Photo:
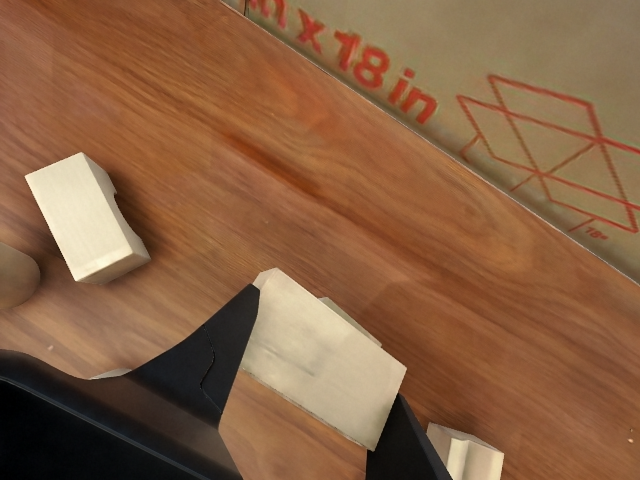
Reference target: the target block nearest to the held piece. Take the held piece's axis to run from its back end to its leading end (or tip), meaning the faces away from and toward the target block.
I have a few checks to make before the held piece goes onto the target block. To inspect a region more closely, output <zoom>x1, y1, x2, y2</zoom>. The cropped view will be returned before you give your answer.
<zoom>190, 140, 530, 480</zoom>
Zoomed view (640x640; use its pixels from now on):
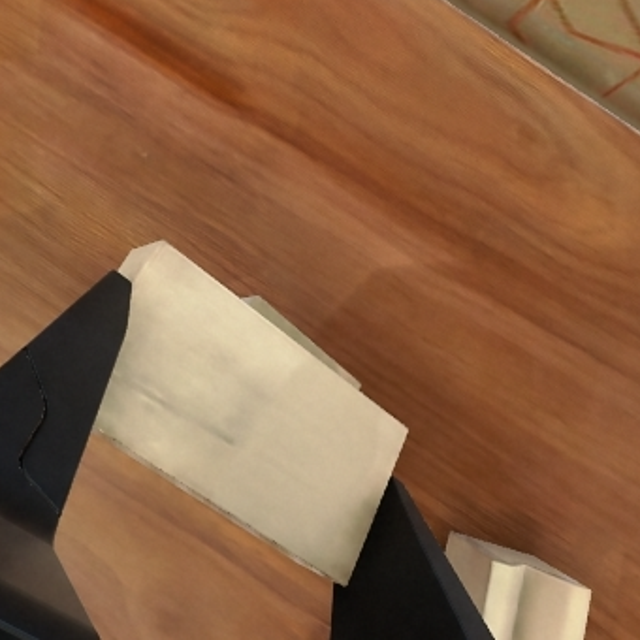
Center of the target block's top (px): (265, 395)
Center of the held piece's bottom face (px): (217, 409)
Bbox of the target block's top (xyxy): [162, 292, 364, 503]
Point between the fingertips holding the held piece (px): (240, 395)
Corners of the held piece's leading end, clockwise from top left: (132, 248), (361, 421), (299, 564), (33, 395)
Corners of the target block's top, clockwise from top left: (254, 292), (364, 383), (278, 503), (162, 407)
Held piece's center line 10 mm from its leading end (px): (244, 415)
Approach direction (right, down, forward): [-0.13, 0.19, 0.97]
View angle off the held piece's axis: 28 degrees
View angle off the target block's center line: 11 degrees
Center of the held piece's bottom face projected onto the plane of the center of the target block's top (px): (211, 399)
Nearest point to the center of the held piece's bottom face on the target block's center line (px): (278, 404)
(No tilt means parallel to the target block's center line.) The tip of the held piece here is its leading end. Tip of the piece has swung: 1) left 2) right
1
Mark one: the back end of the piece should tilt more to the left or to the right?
left
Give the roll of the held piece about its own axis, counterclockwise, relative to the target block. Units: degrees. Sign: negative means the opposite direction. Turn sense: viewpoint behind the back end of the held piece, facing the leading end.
+6
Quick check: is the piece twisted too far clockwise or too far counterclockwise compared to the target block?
counterclockwise
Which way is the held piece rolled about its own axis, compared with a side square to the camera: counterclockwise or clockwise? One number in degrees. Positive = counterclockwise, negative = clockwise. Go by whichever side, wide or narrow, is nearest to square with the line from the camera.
-19
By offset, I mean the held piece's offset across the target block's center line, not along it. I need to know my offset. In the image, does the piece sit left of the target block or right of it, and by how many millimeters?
Left of it, 11.4 mm
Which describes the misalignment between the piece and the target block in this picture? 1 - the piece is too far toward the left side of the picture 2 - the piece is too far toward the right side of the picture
1
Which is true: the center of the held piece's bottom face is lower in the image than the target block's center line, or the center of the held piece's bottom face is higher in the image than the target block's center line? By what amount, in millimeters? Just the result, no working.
Lower, 0.7 mm
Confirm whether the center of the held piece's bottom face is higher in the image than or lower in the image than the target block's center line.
Lower
